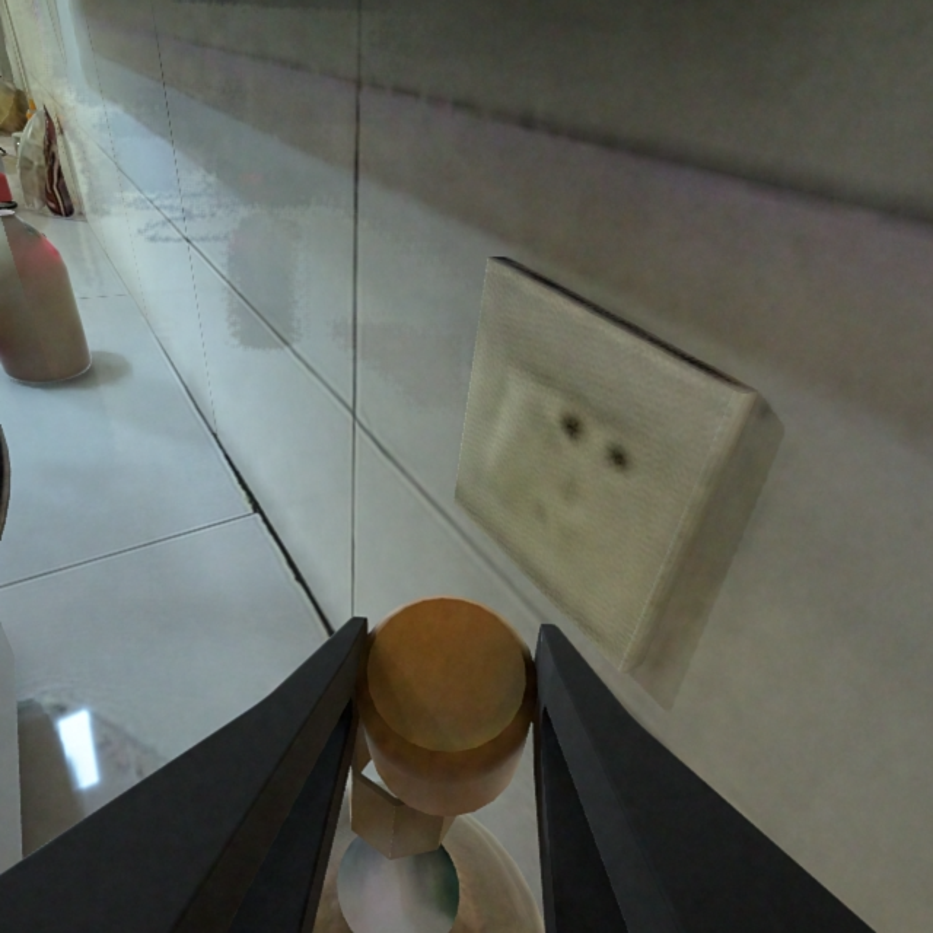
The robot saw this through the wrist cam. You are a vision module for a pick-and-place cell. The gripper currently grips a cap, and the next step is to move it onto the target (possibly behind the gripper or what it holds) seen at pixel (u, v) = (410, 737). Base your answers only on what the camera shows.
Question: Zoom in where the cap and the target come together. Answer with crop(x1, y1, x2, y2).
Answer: crop(280, 550, 630, 900)
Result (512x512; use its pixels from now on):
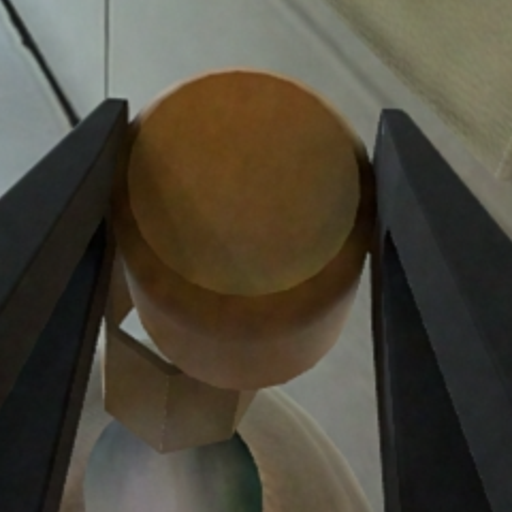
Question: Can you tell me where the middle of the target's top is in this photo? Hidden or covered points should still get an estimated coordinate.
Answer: (191,275)
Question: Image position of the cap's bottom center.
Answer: (243,260)
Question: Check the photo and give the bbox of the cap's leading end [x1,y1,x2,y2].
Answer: [127, 152, 356, 390]
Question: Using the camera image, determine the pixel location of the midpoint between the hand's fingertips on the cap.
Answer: (250,140)
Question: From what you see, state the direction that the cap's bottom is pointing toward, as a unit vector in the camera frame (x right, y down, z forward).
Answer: [-0.09, 0.70, 0.71]
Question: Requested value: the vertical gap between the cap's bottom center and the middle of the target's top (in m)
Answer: 0.0047 m
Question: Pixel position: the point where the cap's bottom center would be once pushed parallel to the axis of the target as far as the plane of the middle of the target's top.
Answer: (240,277)
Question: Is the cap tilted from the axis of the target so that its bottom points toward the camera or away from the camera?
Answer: Away
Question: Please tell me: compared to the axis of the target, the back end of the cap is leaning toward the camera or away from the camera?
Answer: Toward
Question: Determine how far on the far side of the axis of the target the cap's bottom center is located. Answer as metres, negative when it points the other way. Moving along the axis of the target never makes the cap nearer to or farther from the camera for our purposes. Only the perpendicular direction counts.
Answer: 0.0008
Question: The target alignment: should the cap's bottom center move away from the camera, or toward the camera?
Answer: Toward
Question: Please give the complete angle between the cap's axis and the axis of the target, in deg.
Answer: 11°
